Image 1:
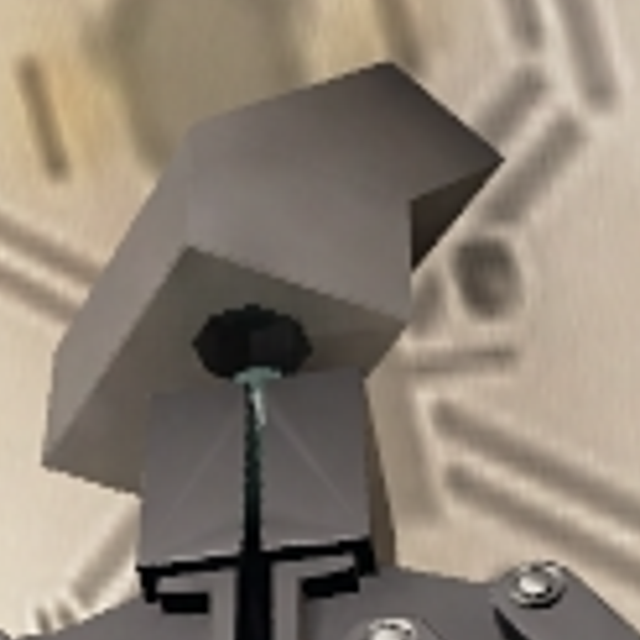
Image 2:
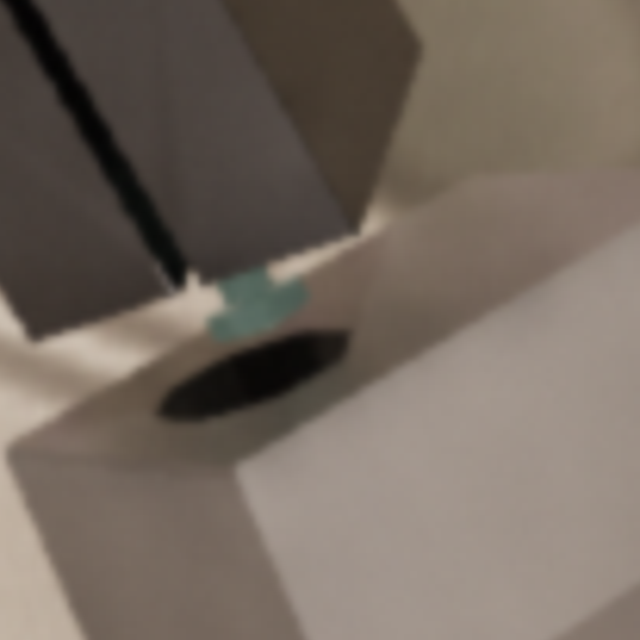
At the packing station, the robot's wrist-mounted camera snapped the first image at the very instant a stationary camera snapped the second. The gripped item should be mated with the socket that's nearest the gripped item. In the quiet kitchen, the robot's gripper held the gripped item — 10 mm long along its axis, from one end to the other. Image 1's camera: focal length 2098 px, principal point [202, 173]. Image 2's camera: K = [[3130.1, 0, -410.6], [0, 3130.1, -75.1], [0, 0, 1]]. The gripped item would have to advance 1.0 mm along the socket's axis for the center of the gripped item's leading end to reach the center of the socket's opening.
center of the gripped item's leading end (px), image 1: [256, 381]

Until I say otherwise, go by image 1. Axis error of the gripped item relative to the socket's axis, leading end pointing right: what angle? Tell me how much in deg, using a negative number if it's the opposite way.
-8

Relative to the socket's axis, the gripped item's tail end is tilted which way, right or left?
right
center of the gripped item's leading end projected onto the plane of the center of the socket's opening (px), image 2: [276, 348]

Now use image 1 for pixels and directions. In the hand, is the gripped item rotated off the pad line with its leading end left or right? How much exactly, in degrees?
left, 4°
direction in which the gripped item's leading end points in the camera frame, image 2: [0.44, 0.89, -0.09]

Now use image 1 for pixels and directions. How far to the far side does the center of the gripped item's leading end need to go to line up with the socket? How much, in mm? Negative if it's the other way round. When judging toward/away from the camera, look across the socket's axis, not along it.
-3.0

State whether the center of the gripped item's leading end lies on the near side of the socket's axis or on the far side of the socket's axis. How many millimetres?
far side, 3.0 mm
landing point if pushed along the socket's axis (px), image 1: [257, 372]
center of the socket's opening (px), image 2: [253, 374]
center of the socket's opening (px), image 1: [252, 346]
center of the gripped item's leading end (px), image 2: [267, 328]
